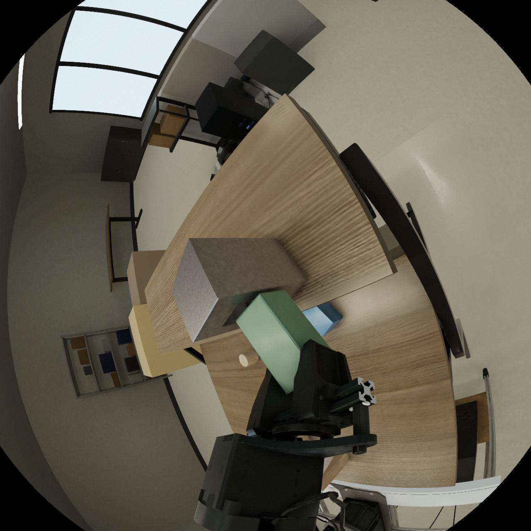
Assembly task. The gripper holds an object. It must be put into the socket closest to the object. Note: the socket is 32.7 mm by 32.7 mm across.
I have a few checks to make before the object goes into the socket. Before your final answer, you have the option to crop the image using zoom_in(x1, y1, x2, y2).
zoom_in(180, 220, 350, 390)
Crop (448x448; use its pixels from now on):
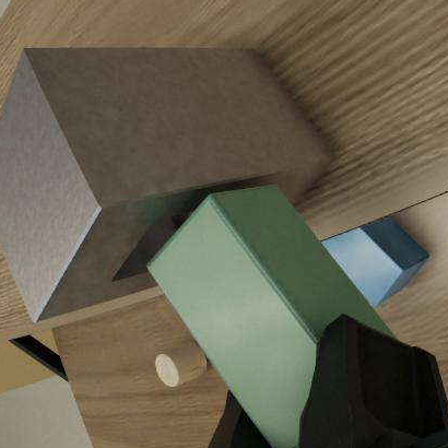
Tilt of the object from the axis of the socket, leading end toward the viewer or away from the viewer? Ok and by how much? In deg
1 degree toward
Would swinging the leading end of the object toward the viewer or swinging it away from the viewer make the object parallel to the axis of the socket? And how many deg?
1 degree away
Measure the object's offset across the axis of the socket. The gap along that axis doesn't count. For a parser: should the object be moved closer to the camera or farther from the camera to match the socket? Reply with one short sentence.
It should be moved farther from the camera.
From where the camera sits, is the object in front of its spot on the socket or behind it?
in front
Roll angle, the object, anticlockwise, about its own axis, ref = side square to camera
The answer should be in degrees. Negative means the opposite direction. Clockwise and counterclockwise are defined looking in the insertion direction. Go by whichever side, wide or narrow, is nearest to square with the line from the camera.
35
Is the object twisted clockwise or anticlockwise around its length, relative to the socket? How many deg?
11 degrees clockwise
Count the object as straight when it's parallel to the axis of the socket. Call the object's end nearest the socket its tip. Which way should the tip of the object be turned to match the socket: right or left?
Right
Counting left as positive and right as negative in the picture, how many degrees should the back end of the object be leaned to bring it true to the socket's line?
4°
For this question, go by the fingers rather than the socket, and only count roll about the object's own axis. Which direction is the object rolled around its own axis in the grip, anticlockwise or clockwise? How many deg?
10 degrees clockwise
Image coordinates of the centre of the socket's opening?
(176, 241)
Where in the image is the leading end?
(210, 223)
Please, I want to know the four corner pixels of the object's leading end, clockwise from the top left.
(208, 191), (275, 182), (212, 248), (142, 265)
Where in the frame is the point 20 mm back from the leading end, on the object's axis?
(254, 283)
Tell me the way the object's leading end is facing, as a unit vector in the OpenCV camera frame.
[-0.56, -0.71, 0.42]
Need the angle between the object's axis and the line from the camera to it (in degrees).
72
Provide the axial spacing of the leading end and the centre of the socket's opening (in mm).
4.0
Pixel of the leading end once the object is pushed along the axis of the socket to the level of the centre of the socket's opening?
(203, 211)
